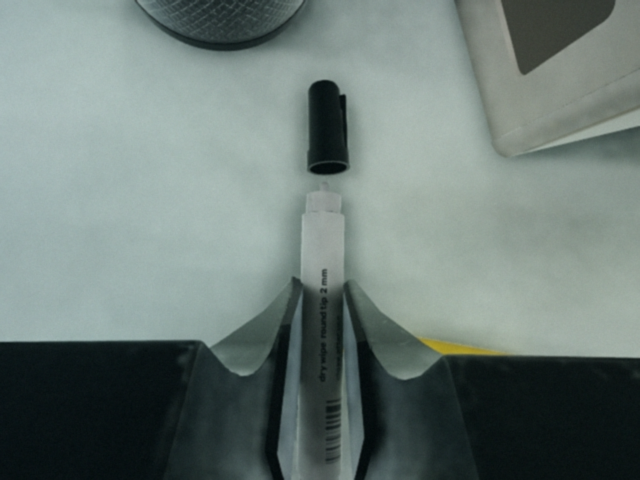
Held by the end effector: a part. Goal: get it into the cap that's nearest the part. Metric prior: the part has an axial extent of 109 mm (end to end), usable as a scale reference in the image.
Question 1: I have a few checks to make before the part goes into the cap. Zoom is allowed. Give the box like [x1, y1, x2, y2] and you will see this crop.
[210, 140, 380, 310]
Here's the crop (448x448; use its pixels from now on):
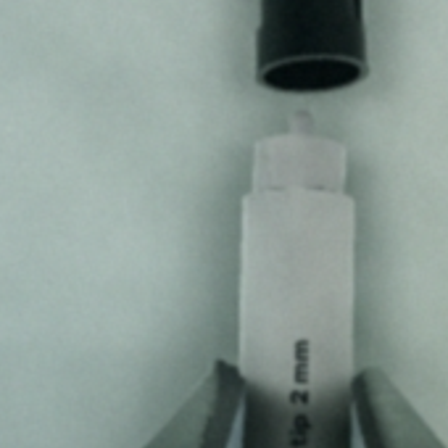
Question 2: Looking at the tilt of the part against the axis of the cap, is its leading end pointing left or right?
right
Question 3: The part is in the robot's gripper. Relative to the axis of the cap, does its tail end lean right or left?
left
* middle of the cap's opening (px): [312, 75]
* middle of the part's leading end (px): [302, 111]
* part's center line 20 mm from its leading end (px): [300, 249]
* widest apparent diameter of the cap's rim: 97 px
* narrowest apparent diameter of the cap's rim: 32 px
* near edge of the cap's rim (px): [311, 58]
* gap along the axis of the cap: 5.2 mm
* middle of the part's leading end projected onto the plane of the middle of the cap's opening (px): [300, 76]
